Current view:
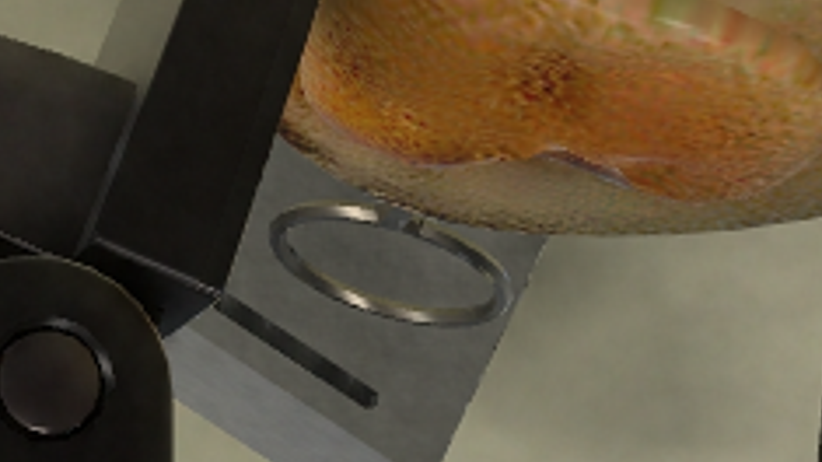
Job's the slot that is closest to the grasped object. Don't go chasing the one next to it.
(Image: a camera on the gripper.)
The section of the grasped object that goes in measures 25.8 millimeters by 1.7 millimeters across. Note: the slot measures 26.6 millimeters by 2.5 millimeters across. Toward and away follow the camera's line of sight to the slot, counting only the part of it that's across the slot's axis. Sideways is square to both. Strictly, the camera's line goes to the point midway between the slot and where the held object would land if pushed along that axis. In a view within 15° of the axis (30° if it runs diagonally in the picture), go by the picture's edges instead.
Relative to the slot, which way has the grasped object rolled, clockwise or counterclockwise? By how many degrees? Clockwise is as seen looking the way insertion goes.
11° counterclockwise
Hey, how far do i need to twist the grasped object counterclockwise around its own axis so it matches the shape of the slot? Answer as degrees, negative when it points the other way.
-11
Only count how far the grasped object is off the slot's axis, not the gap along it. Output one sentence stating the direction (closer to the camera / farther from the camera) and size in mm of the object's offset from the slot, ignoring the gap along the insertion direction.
The object is 3 mm farther from the camera.
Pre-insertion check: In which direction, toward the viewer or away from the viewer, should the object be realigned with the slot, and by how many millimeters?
Toward the viewer, 3 mm
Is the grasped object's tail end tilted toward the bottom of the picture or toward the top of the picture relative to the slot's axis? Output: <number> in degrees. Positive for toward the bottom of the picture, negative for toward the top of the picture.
-1
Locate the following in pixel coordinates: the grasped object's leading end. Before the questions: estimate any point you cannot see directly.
x=344, y=297
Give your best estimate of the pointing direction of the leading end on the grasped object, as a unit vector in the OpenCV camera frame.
[-0.36, 0.40, 0.84]
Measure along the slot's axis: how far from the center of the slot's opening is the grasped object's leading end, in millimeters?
13 mm
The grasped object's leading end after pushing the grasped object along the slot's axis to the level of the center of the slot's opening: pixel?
x=304, y=322
